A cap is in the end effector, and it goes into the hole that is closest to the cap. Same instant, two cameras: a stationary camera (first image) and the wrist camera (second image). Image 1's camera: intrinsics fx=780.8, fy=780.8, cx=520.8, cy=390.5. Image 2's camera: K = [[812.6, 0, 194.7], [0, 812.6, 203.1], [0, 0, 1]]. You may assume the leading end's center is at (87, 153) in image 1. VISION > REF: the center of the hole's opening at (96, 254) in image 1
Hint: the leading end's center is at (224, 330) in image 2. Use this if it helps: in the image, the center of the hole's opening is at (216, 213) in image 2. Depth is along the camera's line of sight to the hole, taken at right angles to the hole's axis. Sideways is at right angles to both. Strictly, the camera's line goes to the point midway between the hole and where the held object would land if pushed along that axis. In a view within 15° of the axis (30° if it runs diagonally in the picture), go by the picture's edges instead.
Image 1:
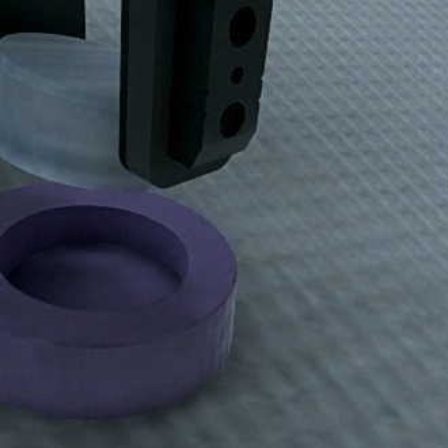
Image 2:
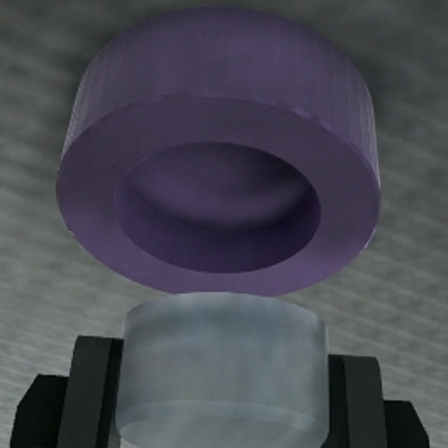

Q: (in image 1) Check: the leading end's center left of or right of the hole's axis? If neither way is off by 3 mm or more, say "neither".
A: neither

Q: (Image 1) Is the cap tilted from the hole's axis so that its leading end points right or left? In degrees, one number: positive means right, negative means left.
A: -7

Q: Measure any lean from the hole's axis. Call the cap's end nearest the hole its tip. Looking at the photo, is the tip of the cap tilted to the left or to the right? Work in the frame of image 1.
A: To the left.

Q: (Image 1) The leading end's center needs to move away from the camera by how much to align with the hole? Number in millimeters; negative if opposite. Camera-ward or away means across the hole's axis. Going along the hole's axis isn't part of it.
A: -3

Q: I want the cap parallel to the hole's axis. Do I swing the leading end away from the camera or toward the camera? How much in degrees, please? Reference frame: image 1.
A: away, 9°
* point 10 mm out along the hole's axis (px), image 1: (93, 214)
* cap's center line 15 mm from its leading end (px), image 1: (94, 75)
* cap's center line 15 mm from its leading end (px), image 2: (220, 429)
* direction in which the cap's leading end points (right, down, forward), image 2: [0.06, -0.88, 0.47]
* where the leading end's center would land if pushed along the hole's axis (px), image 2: (231, 222)
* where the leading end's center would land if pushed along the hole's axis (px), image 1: (93, 245)

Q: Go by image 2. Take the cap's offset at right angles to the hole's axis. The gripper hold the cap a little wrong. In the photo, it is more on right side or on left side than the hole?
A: Right side

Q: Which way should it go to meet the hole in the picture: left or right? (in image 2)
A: Left
